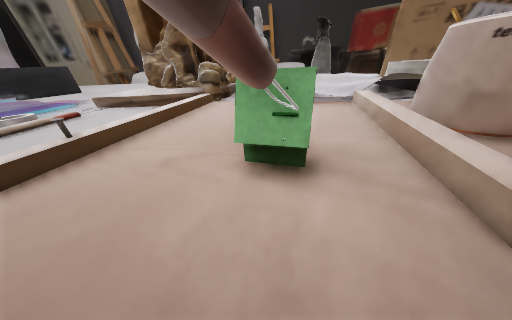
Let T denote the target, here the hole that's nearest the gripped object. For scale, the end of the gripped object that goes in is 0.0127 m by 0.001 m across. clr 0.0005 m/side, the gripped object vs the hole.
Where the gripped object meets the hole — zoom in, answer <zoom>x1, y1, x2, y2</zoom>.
<zoom>220, 20, 330, 130</zoom>
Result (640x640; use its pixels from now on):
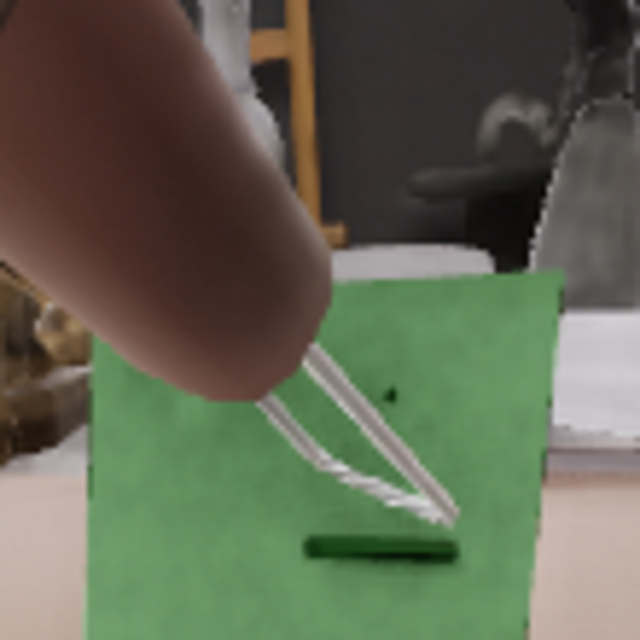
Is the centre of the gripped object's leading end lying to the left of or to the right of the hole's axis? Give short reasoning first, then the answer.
Leading end at (392, 496), hole at (379, 549)
Gap along the axis ≈ 14.4 mm
Pushed straight in, it lands at (405, 526)
Its miss has a component of 25.5 px right
Scale that way ≈ 11.37 px/mm
Offset = 25.5 / 11.37 = 2.2 mm
So: right
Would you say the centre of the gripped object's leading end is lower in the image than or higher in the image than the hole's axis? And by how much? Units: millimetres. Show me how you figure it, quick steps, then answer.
Leading end at (392, 496), hole at (379, 549)
Gap along the axis ≈ 14.4 mm
Pushed straight in, it lands at (405, 526)
Its miss has a component of 21.7 px toward the top of the picture
Scale that way ≈ 11.55 px/mm
Offset = 21.7 / 11.55 = 1.9 mm
So: higher, 1.9 mm
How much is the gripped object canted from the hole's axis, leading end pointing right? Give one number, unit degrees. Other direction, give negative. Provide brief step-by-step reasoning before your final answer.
Leading end at (392, 496)
30 mm back along its center line: (199, 288)
If it were straight, that would be at (339, 367)
The difference has a component of 146.6 px left
At about 22.12 px/mm, that's 146.6 / 22.12 = 6.6 mm
Its rear end leans asin(6.6 / 30) = 13° that way, so its leading end points right
So: 13
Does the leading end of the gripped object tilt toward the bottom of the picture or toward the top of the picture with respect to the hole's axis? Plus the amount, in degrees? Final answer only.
down, 8°
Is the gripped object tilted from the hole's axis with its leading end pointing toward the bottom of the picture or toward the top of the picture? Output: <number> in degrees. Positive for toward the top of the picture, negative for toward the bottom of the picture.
-8
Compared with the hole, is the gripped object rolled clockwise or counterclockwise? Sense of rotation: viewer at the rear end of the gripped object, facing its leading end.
clockwise
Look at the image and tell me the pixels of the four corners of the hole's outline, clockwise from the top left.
(304, 536), (459, 538), (457, 563), (302, 559)
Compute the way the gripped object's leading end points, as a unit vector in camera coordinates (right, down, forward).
[0.47, 0.02, 0.88]
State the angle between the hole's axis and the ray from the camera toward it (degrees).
9°
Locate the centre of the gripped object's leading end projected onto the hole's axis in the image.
(361, 524)
